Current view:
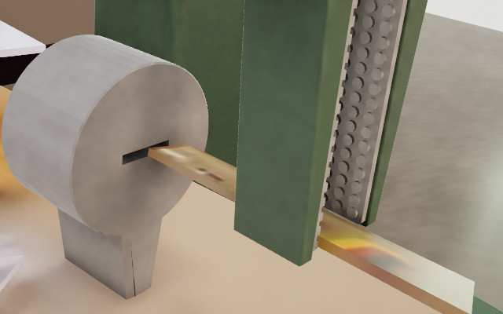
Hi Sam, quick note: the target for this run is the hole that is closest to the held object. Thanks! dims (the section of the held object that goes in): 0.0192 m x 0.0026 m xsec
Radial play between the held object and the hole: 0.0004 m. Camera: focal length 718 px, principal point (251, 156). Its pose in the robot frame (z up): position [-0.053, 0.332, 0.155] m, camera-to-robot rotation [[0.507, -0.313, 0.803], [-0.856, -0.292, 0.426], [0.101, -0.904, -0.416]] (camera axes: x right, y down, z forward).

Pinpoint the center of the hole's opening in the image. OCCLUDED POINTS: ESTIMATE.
(146, 152)
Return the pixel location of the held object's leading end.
(167, 149)
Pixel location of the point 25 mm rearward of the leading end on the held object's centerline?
(223, 177)
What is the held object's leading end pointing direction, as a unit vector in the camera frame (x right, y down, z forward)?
[-0.74, -0.35, 0.57]
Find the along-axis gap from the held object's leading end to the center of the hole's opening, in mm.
5.4
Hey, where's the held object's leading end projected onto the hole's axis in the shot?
(157, 157)
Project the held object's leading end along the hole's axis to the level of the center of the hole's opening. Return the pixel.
(156, 143)
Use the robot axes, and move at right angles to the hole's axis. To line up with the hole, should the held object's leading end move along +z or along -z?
-z
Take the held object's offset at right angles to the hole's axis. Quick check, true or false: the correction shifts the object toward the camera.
True
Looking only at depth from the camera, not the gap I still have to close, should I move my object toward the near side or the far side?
Toward the near side.
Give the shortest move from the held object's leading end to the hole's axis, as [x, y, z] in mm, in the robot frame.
[-4.2, 0.7, -1.8]
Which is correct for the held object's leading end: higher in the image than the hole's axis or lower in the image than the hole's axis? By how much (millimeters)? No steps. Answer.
3.9 mm higher
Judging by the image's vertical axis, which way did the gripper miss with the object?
Up
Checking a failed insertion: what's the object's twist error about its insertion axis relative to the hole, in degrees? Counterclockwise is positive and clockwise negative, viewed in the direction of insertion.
-12°
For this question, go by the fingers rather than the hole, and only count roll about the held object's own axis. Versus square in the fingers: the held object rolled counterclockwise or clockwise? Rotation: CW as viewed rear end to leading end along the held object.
clockwise
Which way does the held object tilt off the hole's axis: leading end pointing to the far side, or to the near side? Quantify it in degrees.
1 degree to the far side
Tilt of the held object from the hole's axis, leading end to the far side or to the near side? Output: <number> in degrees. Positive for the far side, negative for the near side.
1
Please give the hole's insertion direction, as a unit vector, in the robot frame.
[0.17, 0.99, 0.00]
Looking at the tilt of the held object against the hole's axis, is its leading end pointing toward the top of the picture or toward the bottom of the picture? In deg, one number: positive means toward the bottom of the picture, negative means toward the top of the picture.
-1
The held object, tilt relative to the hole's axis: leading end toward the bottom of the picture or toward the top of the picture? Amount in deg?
1 degree up
